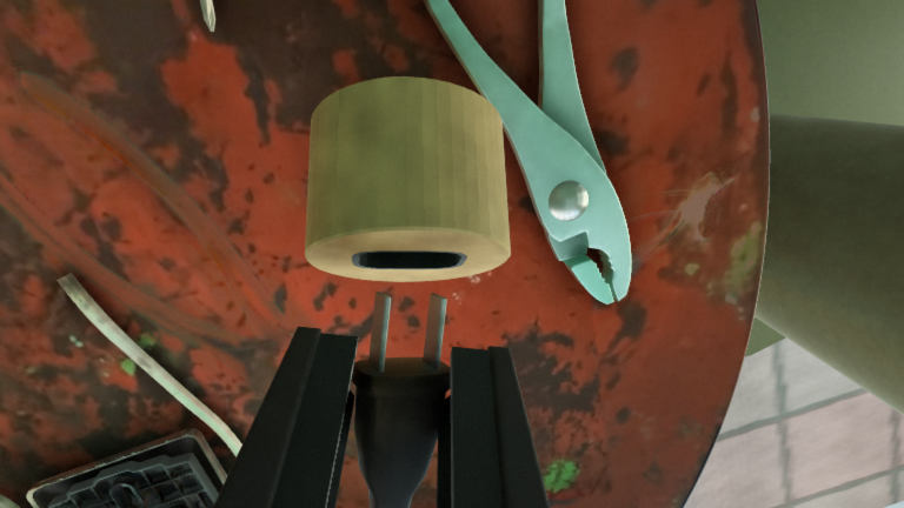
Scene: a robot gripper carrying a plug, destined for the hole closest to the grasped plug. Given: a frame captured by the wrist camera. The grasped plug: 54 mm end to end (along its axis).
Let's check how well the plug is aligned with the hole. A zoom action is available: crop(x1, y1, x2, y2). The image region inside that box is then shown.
crop(200, 58, 650, 508)
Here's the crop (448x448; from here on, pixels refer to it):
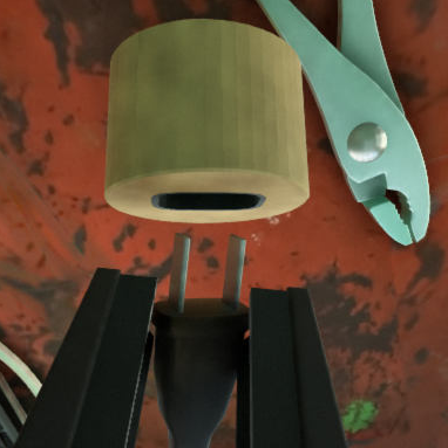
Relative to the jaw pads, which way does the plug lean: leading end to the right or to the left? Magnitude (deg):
left, 1°
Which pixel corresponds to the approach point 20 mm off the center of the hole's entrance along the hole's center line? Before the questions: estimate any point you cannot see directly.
(209, 286)
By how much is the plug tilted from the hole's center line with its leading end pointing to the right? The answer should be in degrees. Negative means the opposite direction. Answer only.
7
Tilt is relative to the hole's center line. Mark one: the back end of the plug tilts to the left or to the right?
left
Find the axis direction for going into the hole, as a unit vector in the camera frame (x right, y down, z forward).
[-0.03, -0.96, 0.26]
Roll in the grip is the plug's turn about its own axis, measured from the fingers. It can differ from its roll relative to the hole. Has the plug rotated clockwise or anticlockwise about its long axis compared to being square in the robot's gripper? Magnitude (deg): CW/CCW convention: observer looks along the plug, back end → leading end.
clockwise, 23°
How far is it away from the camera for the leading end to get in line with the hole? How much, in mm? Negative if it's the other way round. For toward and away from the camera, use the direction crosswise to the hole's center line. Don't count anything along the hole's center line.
8.1
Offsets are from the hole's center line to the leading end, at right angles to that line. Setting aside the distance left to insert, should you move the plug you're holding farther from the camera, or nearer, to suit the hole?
Farther
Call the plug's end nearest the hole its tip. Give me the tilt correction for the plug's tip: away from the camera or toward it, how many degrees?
Away from the camera, 20°
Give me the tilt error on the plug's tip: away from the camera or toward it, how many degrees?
Toward the camera, 20°
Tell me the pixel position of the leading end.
(210, 235)
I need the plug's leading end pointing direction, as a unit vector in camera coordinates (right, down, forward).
[0.11, -0.99, -0.07]
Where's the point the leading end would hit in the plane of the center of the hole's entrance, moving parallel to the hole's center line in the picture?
(210, 193)
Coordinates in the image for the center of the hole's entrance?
(208, 202)
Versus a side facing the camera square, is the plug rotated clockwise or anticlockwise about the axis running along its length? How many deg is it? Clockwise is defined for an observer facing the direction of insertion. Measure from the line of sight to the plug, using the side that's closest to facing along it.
clockwise, 25°
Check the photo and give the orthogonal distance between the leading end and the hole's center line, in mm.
8.1 mm
